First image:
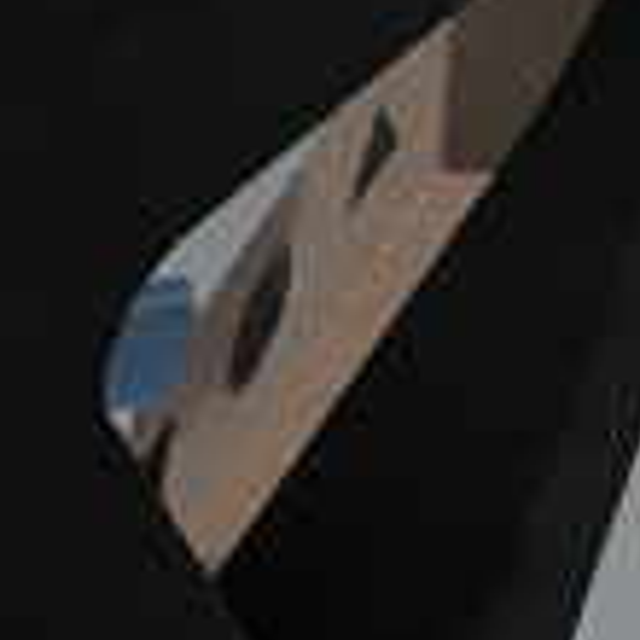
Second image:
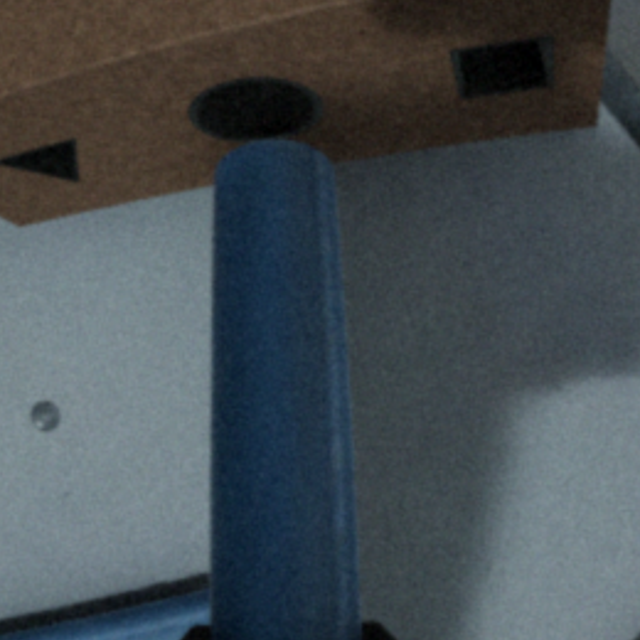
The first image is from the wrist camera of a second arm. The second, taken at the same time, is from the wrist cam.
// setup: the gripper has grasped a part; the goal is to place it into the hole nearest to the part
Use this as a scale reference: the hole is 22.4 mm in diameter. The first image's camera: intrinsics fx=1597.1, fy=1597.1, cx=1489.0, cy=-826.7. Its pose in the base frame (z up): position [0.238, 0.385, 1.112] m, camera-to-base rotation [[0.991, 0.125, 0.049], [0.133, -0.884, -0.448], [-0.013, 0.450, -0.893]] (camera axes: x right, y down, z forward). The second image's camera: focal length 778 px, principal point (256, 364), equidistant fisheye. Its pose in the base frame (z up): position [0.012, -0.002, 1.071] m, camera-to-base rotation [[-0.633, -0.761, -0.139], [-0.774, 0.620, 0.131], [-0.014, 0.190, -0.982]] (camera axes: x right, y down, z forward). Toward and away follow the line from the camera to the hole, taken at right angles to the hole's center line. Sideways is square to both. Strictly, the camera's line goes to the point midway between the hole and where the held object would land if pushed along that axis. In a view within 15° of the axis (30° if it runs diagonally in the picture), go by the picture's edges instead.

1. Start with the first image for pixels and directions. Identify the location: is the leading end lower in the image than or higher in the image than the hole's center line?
lower
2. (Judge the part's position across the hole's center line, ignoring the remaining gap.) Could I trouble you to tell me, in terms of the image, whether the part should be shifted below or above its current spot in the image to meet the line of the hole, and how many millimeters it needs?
Above, 2.6 mm
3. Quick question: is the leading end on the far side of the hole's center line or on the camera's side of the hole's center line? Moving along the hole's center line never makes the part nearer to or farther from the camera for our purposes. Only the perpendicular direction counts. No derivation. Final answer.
far side
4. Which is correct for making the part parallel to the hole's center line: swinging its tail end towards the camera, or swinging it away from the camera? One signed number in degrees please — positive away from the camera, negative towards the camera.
+5
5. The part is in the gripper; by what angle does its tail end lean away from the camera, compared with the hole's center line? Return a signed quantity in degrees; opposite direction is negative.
-5
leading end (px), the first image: (171, 337)
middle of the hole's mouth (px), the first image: (260, 319)
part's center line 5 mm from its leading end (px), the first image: (141, 343)
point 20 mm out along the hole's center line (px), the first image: (147, 322)
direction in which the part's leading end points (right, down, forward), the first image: [0.59, 0.29, 0.75]
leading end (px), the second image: (274, 175)
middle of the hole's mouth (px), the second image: (255, 112)
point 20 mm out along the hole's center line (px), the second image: (260, 209)
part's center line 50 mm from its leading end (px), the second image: (281, 447)
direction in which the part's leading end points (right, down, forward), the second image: [-0.01, -0.92, 0.38]
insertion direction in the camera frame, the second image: [-0.04, -0.98, 0.18]
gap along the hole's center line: 14.3 mm
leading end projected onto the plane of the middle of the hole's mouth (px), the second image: (270, 106)
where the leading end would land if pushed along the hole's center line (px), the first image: (252, 335)
